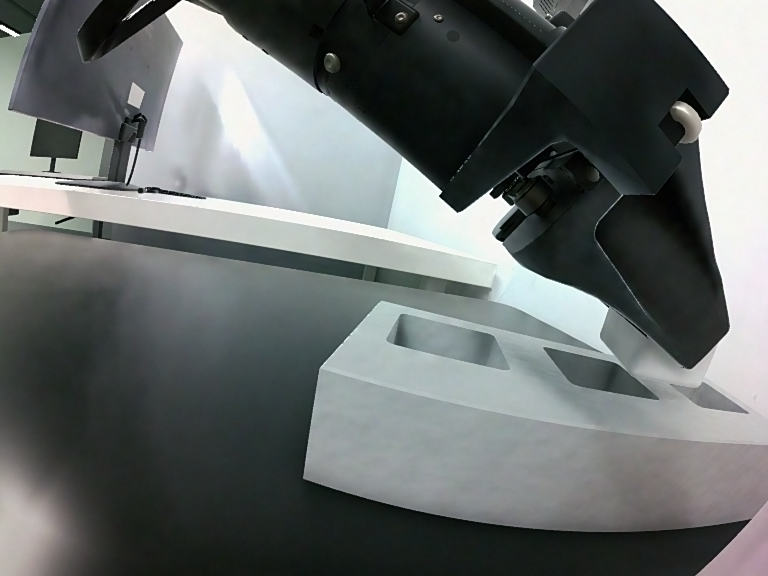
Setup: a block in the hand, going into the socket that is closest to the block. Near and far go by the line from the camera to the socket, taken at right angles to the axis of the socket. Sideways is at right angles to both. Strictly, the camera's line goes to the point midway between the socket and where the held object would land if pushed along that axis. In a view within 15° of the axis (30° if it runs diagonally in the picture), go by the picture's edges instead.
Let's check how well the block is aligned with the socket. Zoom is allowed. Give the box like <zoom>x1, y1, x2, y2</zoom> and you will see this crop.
<zoom>470, 220, 760, 510</zoom>
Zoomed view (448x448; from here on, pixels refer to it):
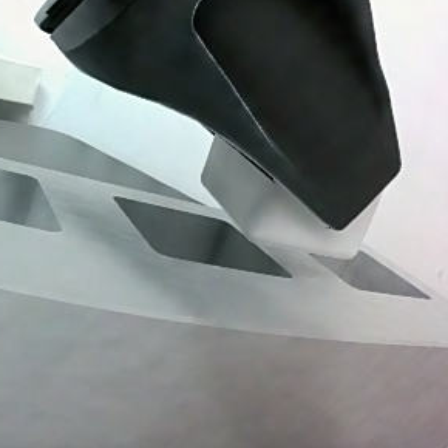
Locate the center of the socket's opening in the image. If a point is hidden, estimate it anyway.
(198,234)
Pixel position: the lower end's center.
(272,222)
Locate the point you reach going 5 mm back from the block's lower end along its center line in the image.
(280,203)
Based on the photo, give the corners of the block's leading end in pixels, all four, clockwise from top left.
(195,183), (291,205), (353,265), (246,245)
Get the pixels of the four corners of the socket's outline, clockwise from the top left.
(108,194), (226,220), (297,280), (157,254)
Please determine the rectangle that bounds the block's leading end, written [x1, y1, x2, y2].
[195, 183, 353, 265]
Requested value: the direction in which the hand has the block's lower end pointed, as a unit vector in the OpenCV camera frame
[-0.17, 0.94, 0.28]
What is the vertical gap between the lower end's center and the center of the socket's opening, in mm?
8
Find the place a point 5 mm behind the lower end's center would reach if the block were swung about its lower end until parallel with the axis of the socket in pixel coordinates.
(279,202)
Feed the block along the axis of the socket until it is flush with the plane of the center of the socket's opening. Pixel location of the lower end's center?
(261,252)
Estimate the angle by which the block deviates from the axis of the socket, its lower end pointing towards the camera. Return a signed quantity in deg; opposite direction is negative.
-6
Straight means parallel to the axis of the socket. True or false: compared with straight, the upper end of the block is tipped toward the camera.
True
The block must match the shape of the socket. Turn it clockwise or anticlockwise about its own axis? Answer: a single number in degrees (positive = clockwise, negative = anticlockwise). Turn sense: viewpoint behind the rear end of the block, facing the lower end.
-2
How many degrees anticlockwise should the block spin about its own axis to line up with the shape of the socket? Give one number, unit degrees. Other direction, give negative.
2
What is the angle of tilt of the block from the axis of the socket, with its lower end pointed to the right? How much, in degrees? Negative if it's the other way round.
-2
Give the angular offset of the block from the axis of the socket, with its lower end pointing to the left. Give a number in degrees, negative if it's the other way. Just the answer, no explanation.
2
